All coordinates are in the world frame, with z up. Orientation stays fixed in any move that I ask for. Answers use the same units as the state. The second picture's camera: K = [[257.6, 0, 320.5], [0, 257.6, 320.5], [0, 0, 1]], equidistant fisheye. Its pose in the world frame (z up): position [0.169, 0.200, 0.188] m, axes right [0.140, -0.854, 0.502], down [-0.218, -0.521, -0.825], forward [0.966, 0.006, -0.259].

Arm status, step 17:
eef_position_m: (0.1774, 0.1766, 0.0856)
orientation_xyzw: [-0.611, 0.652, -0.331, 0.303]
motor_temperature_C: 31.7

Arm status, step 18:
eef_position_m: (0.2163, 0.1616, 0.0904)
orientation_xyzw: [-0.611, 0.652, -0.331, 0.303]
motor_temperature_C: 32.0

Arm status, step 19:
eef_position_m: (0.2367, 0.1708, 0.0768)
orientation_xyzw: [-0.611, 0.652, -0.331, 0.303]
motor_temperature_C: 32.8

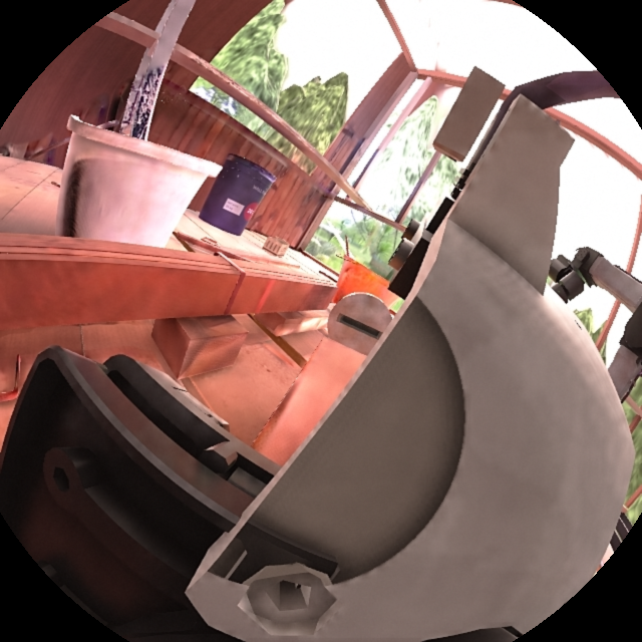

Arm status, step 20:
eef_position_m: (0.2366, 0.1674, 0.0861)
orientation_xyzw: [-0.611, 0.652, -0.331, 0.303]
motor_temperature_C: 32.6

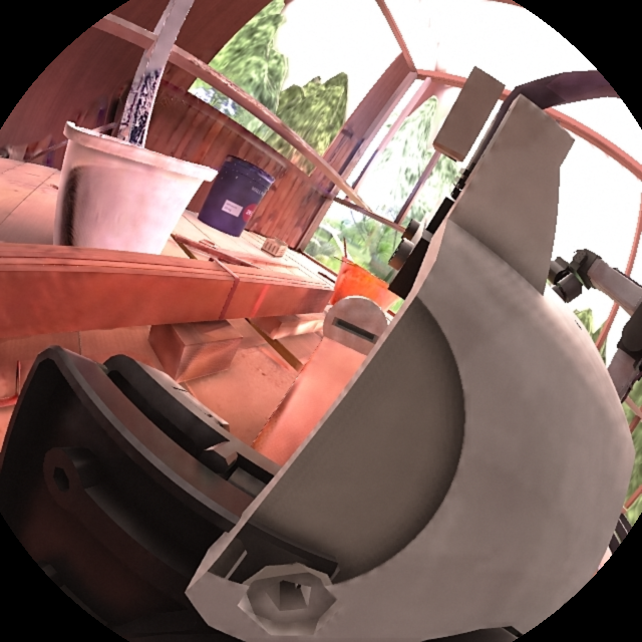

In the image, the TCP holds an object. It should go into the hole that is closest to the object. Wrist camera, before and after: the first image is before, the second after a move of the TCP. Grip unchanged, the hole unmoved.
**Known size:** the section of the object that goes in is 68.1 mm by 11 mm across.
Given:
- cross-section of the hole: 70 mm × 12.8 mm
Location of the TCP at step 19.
(0.2367, 0.1708, 0.0768)
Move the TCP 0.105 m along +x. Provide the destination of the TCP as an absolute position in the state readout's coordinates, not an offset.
(0.3416, 0.1674, 0.0861)
